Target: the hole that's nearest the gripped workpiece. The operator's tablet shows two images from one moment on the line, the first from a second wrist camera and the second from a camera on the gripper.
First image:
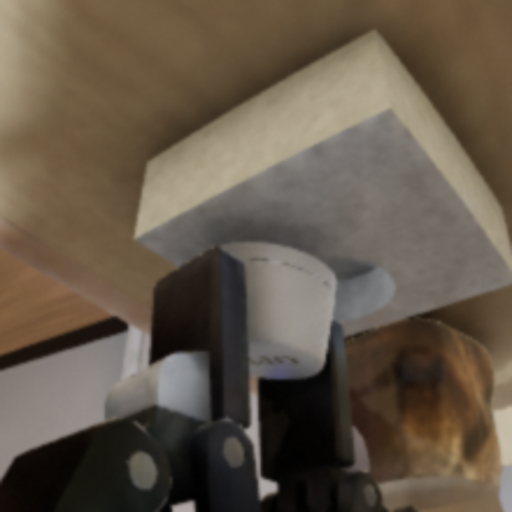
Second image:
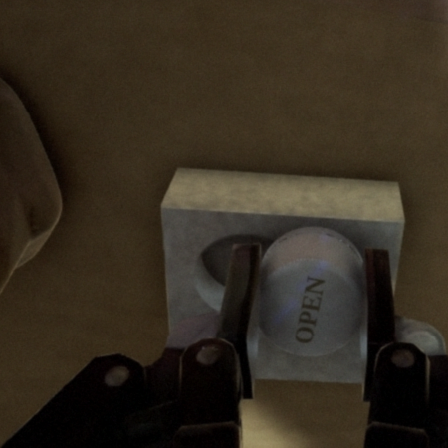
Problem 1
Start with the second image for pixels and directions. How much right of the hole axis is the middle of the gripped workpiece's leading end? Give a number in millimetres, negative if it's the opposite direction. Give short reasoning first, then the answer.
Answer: Leading end at (312, 275), hole at (247, 278)
Gap along the axis ≈ 2.9 mm
Pushed straight in, it lands at (312, 269)
Its miss has a component of 64.4 px right
Scale that way ≈ 3.34 px/mm
Offset = 64.4 / 3.34 = 19.3 mm
Final answer: +19.3
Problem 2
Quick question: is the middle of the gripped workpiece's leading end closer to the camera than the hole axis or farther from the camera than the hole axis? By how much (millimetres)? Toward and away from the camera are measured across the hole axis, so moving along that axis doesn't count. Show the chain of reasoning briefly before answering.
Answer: The second image: leading end at (312, 275), hole at (247, 278)
The first image: leading end at (269, 273), hole at (331, 292)
Let g be the gap along the axis, d the offset away from the second image's camera, and s the offset to the right in the second image
s ≈ 19.3 mm
In the second image it looks -4.2 mm out along the axis: 0.6 g + 0.8 d - 0.06 s = -4.2
In the first image it looks -4.7 mm out along the axis: 0.86 g - 0.23 d - 0.45 s = -4.7
Solving: g = 3.0 mm, d = -6.1 mm
Final answer: Closer, 6.1 mm
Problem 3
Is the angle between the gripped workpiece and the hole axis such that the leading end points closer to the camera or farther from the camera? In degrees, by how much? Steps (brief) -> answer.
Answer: Leading end at (312, 275)
20 mm back along its center line: (310, 307)
If it were straight, that would be at (310, 318)
The difference has a component of 9.9 px closer to the camera
At about 2.92 px/mm, that's 9.9 / 2.92 = 3.4 mm
Its back end leans asin(3.4 / 20) = 10° that way, so its leading end points farther from the camera
Final answer: Farther, 10°
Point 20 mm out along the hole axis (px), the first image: (333, 365)
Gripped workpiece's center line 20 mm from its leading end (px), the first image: (255, 356)
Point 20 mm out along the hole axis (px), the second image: (238, 321)
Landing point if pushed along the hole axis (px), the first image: (269, 263)
